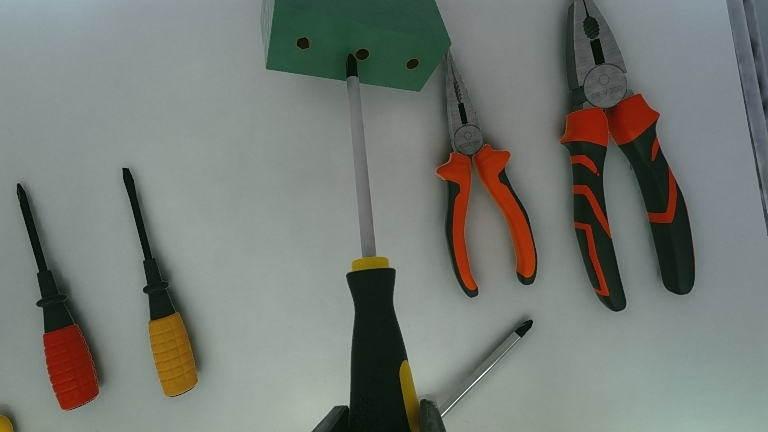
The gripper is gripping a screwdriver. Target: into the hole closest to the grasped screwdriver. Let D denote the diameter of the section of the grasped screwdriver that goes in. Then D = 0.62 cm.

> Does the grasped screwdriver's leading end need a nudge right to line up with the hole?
yes
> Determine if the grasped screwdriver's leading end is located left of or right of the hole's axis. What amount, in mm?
left, 5.9 mm
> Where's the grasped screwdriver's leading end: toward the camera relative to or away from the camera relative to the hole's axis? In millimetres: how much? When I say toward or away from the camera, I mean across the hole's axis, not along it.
toward, 2.5 mm
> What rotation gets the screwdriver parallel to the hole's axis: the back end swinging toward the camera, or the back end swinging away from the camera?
toward
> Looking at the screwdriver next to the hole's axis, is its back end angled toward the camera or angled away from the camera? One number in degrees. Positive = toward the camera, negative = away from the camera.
-6.7
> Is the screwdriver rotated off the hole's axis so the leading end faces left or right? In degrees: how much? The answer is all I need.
right, 7.1°
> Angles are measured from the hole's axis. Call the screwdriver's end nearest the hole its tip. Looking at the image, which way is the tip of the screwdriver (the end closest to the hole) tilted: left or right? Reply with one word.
right
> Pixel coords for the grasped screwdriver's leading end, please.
(350, 54)
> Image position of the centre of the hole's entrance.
(362, 54)
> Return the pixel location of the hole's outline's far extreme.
(363, 59)
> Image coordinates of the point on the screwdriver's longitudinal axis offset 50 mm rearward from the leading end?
(358, 146)
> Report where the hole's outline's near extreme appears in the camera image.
(361, 49)
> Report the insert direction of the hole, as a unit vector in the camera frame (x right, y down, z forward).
[-0.21, -0.91, 0.35]
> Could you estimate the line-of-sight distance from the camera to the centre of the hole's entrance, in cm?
19.0 cm
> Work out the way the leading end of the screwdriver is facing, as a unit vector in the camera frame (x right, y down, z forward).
[-0.10, -0.97, 0.23]
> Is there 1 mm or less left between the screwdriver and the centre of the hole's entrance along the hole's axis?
yes
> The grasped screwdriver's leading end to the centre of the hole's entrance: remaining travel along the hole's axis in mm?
0.6 mm
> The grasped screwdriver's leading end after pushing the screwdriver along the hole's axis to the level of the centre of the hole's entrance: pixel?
(349, 53)
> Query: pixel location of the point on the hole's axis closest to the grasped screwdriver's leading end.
(362, 55)
